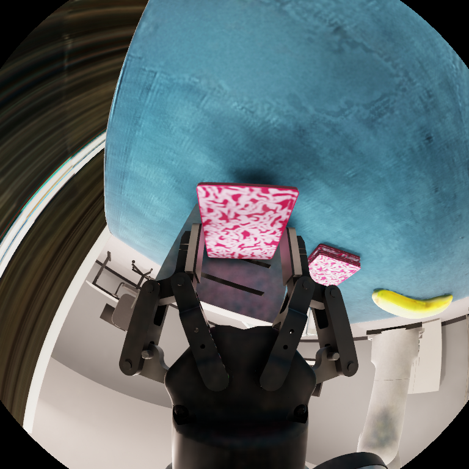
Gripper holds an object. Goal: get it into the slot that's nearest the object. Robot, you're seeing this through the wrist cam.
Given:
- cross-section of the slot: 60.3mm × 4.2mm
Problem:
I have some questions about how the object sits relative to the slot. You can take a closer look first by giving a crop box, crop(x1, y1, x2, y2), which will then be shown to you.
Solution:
crop(190, 160, 320, 290)
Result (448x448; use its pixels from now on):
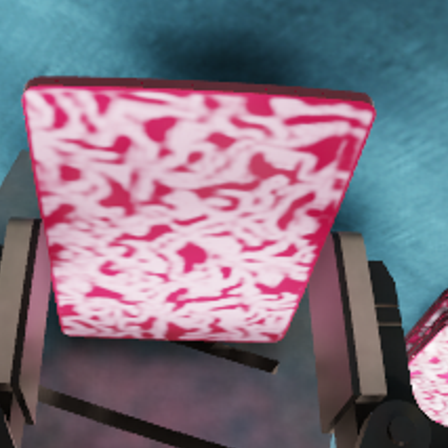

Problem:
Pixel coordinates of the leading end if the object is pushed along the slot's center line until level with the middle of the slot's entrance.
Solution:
(170, 343)

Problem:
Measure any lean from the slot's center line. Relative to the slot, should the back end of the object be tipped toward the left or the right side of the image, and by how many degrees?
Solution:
Toward the right side, 4 degrees

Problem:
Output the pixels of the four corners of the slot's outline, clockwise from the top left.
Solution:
(71, 295), (279, 361), (276, 374), (66, 307)

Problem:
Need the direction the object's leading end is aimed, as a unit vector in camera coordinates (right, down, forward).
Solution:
[-0.03, 0.54, 0.84]

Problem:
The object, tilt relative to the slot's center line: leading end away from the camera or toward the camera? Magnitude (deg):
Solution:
Away, 2°

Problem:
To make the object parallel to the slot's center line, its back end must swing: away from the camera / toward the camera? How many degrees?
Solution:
Away, 2°

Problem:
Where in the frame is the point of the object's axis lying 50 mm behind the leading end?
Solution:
(186, 226)

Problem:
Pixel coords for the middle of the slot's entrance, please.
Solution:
(172, 335)

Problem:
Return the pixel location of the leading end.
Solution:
(172, 336)

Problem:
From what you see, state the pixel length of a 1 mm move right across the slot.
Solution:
3.7

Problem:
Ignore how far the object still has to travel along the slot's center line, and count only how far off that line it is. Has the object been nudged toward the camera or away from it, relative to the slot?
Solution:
Toward it

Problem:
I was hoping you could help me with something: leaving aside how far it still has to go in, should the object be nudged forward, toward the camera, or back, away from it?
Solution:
back

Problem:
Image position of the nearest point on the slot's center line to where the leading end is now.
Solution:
(175, 327)

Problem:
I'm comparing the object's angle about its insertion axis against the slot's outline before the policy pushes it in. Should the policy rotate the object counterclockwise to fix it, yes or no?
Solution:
No.

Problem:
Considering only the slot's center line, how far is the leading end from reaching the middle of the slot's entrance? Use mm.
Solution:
4.6 mm

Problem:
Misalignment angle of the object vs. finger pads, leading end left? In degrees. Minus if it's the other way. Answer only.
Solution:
0
